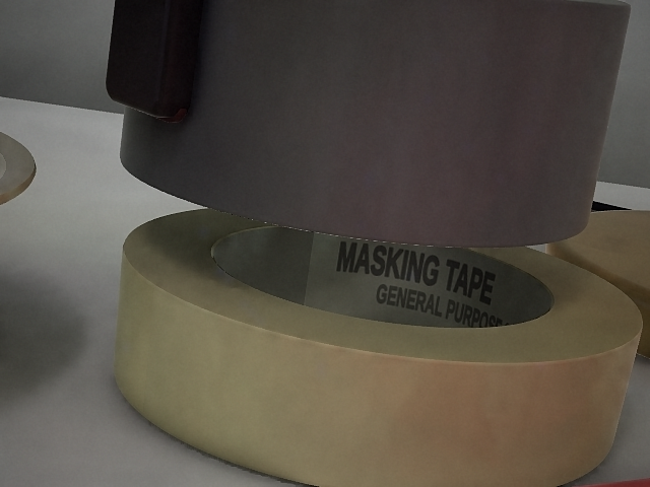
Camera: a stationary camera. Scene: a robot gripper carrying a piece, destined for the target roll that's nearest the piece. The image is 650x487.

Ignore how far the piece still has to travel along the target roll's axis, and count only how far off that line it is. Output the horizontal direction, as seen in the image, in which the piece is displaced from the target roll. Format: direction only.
left

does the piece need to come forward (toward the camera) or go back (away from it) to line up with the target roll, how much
forward, 4 mm

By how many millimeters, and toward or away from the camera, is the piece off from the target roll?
4 mm away from the camera.

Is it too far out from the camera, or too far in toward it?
Too far out from the camera, 4 mm.
